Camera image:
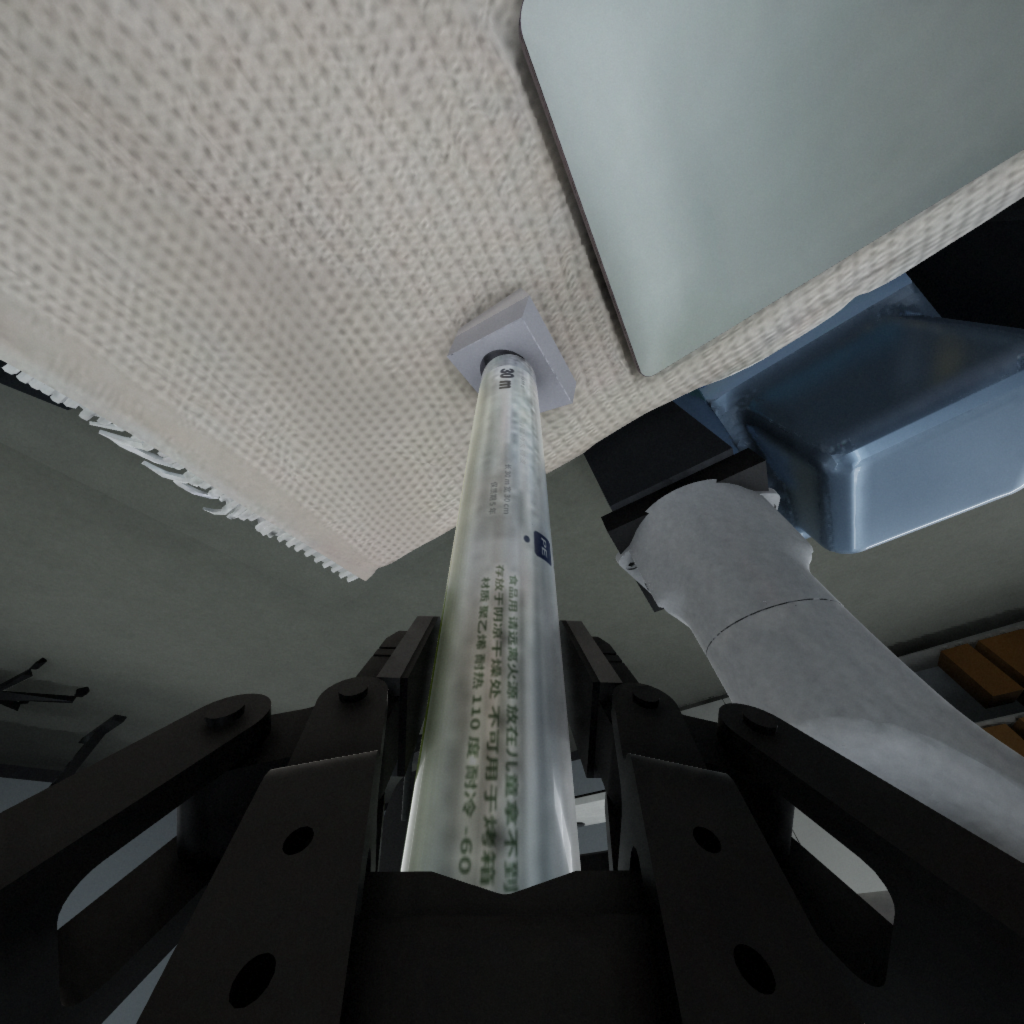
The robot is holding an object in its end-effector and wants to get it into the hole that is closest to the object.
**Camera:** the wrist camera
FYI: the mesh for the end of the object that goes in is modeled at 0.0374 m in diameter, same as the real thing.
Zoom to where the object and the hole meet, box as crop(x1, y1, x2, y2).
crop(400, 300, 630, 530)
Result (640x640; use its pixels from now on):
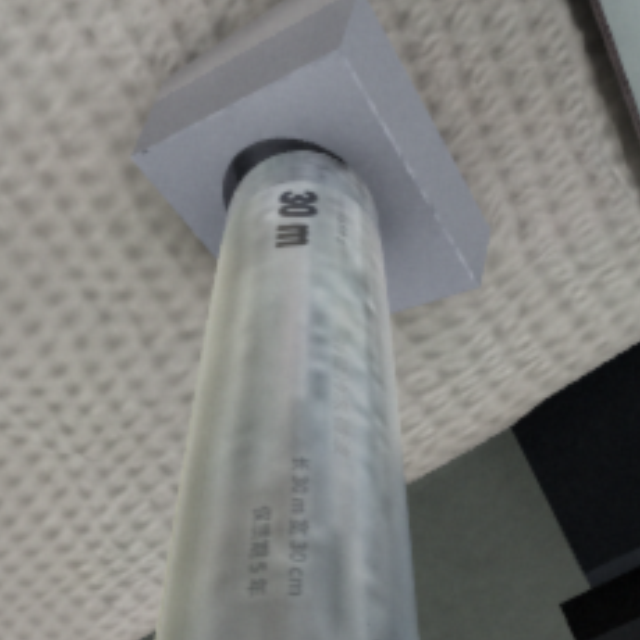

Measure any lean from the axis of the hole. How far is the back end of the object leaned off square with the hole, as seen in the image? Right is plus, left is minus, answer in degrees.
7.1°

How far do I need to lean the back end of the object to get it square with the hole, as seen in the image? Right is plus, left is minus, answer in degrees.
-7.1°

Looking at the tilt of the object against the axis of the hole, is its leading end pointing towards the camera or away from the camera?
away

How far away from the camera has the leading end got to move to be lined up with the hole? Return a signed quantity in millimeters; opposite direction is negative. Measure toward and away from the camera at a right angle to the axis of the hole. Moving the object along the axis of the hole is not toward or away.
0.8

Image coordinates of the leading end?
[302, 226]

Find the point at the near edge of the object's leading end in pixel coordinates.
[323, 151]

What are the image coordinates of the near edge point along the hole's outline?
[316, 144]

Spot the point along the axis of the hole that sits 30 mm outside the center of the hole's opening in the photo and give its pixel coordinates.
[267, 296]

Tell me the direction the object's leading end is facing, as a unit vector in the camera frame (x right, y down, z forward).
[0.01, -0.75, 0.66]

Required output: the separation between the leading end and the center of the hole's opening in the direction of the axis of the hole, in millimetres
6.0 mm

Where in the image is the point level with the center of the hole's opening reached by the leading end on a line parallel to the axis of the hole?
[308, 208]

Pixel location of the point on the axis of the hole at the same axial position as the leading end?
[291, 224]
